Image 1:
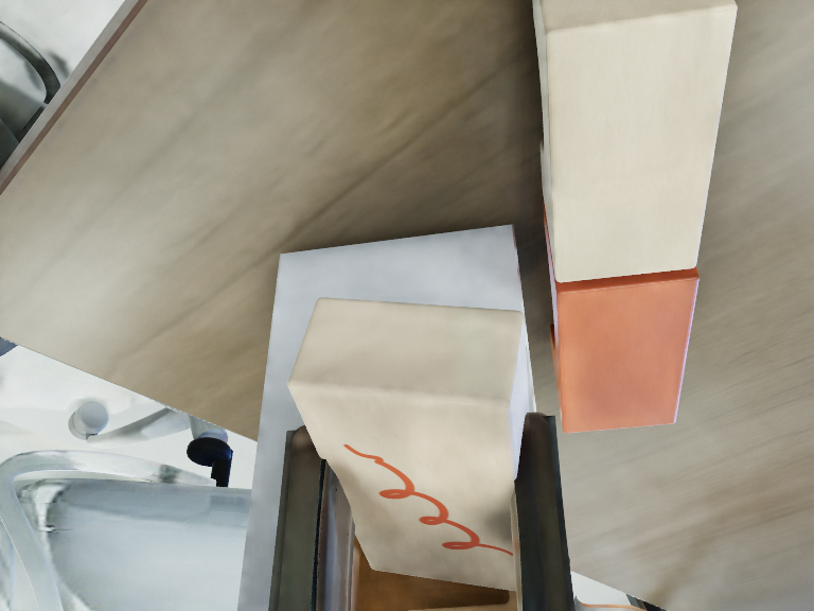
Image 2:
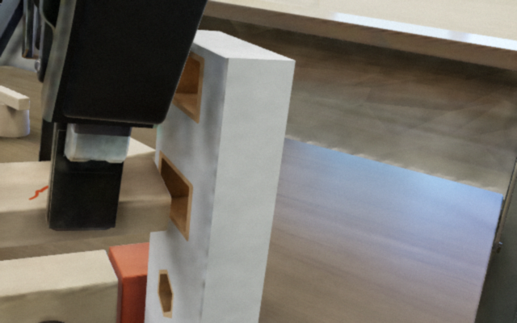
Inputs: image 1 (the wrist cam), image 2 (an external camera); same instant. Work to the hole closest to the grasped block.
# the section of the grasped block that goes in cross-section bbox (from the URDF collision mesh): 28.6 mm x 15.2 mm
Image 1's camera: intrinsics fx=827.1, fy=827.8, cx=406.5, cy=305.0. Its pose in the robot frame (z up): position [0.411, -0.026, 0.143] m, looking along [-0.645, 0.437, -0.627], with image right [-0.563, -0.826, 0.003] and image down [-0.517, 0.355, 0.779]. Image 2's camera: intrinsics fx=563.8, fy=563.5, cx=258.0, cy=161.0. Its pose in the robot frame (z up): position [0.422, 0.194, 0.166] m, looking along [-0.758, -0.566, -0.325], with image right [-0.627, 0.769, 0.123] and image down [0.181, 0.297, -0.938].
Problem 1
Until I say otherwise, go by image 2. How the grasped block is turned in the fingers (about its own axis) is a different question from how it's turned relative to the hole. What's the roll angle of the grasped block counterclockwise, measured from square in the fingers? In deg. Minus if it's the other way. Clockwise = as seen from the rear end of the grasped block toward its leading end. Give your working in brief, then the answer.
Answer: Across its leading end, its midline runs from (157, 208) to (162, 175)
Square in the fingers, that would run from (158, 210) to (161, 173)
So it's rolled about 11° clockwise
So: -11
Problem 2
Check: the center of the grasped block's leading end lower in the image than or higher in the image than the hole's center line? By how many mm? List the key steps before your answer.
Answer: Leading end at (159, 192), hole at (173, 193)
Gap along the axis ≈ 2.9 mm
Pushed straight in, it lands at (167, 191)
Its miss has a component of 2.0 px up in the image
Scale that way ≈ 2.67 px/mm
Offset = 2.0 / 2.67 = 0.7 mm
So: 0.7 mm higher
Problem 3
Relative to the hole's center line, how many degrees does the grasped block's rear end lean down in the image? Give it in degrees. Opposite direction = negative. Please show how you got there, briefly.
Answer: Leading end at (159, 192)
50 mm back along its center line: (16, 203)
If it were straight, that would be at (16, 202)
The difference has a component of 0.6 px down in the image
At about 2.96 px/mm, that's 0.6 / 2.96 = 0.2 mm
Its rear end leans asin(0.2 / 50) = 0° that way
So: 0
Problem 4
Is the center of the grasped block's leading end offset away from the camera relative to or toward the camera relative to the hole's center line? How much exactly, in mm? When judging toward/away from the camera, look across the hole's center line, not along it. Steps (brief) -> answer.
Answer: Image 2: leading end at (159, 192), hole at (173, 193)
Image 1: leading end at (453, 542), hole at (422, 561)
Let g be the gap along the axis, d the offset away from image 2's camera, and s the offset downward in image 2
s ≈ -0.8 mm
In image 2 it looks 4.9 mm out along the axis: 0.95 g + 0.32 d = 4.9
In image 1 it looks 6.7 mm across the axis (right is positive): 1.0 d - 0.05 s = 6.7
Solving: g = 2.9 mm, d = 6.7 mm
So: 6.7 mm away
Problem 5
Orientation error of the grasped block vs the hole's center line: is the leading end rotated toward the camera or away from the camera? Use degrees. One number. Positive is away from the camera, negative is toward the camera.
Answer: -2
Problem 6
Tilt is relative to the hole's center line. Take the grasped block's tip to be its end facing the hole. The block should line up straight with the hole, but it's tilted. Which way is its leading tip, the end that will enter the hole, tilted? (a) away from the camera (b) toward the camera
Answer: b
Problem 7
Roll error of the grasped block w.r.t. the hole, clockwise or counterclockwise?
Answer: clockwise
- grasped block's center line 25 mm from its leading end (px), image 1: (437, 477)
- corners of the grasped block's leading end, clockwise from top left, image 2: (152, 155), (172, 197), (167, 231), (148, 187)
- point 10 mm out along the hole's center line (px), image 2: (146, 195)
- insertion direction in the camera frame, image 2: [0.89, -0.04, 0.46]
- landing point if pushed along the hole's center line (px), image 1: (455, 548)
